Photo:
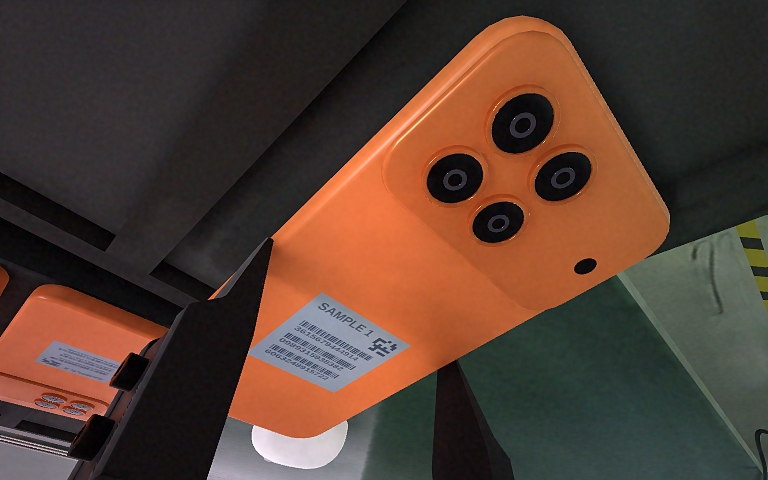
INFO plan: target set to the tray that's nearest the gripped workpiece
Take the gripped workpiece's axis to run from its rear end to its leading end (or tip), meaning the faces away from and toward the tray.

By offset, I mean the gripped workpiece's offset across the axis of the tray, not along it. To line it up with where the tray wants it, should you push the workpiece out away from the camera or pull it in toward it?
Pull in
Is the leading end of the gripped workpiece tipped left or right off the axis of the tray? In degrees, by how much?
7 degrees left
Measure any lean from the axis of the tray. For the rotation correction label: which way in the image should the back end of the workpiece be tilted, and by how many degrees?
Left, 7°
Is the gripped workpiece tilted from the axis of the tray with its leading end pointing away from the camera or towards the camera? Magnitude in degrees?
9 degrees away
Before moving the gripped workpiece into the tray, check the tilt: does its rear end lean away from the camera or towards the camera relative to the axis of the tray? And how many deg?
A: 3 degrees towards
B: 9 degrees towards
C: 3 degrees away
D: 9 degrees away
B
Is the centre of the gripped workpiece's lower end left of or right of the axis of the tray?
left
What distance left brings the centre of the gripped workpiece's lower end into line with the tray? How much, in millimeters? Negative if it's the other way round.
-5.7
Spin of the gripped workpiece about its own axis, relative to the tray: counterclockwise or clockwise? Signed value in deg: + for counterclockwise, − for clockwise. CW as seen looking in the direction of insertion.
+1
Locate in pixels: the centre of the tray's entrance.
(395,224)
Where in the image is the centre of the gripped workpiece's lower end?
(369,298)
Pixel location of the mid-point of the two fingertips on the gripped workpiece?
(367,299)
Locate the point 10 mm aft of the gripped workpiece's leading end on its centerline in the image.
(370,322)
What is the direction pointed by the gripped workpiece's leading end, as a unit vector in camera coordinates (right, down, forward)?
[-0.05, -0.62, 0.78]
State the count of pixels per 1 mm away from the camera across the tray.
2.0
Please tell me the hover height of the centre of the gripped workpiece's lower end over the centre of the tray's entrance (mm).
25.1
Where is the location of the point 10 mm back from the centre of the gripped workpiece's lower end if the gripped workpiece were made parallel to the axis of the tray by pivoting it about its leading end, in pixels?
(365,325)
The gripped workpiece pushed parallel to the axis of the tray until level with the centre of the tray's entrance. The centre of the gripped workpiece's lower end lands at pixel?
(377,242)
